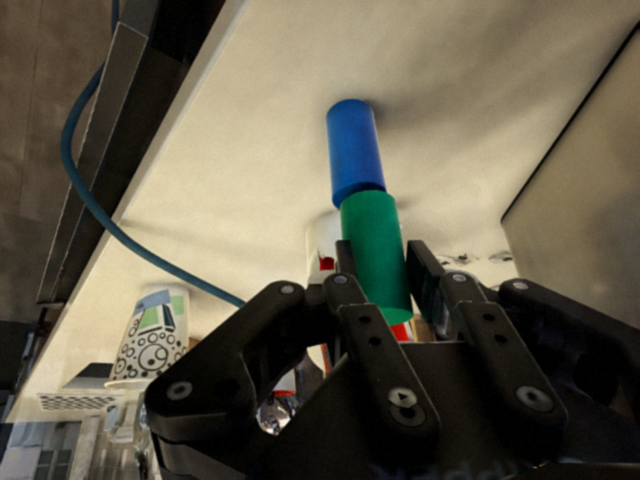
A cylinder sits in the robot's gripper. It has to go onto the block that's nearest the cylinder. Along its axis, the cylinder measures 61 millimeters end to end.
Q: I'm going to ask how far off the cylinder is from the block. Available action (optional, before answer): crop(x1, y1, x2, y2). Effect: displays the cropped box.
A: crop(270, 100, 460, 290)
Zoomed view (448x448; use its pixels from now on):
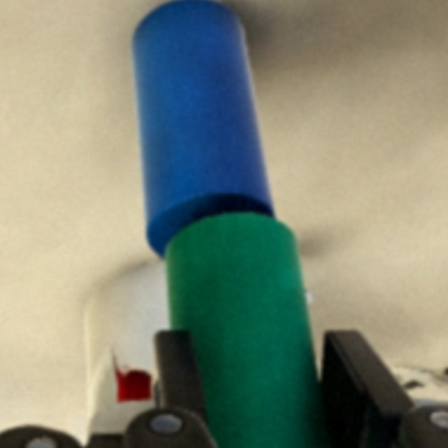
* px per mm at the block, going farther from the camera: 2.5
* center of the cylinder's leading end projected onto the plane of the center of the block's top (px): (227, 231)
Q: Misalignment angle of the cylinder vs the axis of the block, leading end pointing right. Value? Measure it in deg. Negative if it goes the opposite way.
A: 1
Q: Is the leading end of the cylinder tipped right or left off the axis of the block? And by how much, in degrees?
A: right, 1°
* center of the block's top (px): (211, 233)
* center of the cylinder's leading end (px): (230, 250)
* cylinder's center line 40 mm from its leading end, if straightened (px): (252, 415)
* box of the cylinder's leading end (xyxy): [164, 210, 296, 285]
